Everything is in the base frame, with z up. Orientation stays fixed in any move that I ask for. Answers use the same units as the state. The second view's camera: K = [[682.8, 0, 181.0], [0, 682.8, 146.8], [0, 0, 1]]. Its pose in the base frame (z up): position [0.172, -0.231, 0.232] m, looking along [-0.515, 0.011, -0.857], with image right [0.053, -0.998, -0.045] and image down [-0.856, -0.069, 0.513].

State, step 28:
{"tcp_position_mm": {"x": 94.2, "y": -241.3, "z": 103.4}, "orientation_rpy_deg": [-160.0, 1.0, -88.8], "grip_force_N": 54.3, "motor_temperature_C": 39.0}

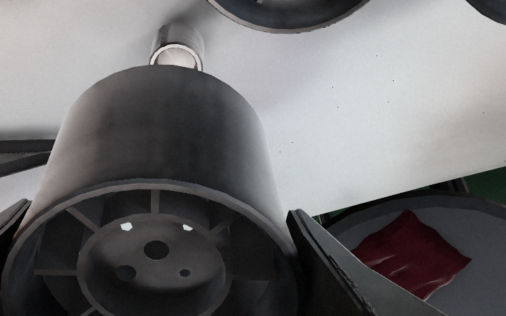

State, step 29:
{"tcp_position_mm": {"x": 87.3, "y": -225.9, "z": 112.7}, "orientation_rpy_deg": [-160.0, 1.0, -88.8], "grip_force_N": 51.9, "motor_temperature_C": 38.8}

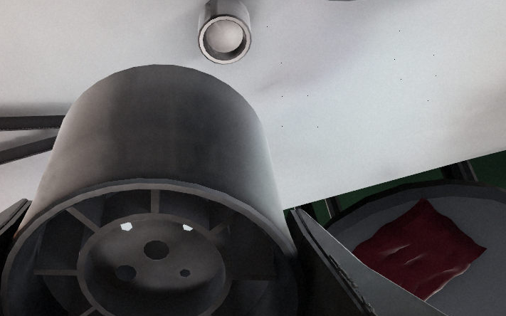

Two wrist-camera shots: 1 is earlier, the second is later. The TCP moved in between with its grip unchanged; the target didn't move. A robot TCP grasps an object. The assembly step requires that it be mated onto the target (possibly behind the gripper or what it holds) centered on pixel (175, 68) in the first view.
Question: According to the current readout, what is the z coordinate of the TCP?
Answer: 112.7
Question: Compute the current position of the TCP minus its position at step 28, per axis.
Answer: {"x": -6.9, "y": 15.4, "z": 9.3}
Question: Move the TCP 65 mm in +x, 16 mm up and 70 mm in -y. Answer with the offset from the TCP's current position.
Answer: {"x": 65.0, "y": -70.0, "z": 16.0}
